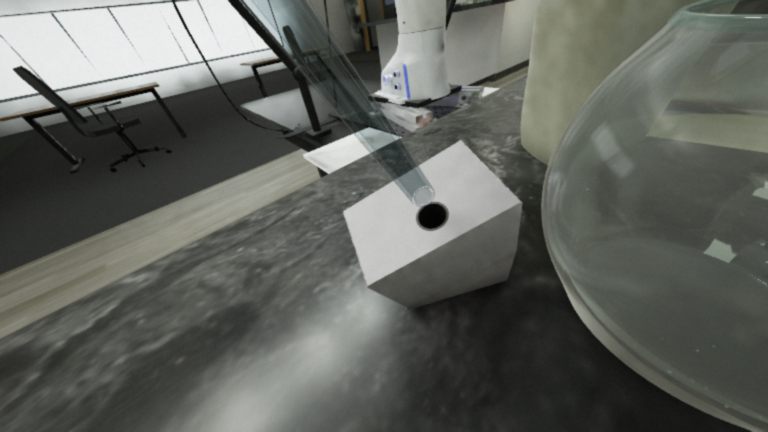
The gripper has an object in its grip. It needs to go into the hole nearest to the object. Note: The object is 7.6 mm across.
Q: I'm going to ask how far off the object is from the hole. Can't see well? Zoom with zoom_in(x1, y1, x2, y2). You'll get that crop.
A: zoom_in(360, 140, 470, 250)
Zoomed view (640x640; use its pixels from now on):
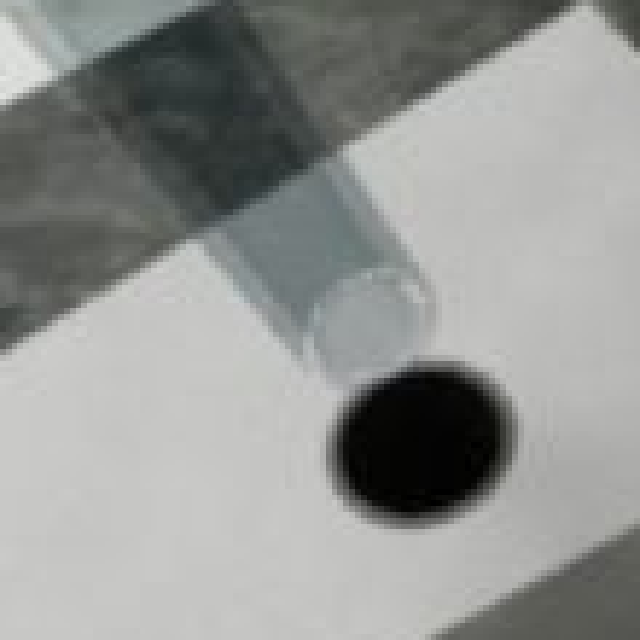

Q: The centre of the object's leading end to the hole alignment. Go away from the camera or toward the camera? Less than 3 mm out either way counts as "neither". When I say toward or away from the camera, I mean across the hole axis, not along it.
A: neither

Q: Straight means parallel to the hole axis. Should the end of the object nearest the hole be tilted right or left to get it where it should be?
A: left

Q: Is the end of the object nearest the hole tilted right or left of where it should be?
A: right
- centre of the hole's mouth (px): [418, 441]
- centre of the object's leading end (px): [368, 329]
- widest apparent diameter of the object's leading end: 146 px
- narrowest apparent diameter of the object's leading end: 113 px
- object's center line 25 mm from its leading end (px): [130, 11]
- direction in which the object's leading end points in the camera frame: [0.50, 0.44, 0.75]
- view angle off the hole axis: 31°
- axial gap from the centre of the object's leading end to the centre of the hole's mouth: 0.0123 m
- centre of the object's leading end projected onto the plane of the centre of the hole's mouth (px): [423, 438]
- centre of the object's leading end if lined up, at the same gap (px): [363, 332]
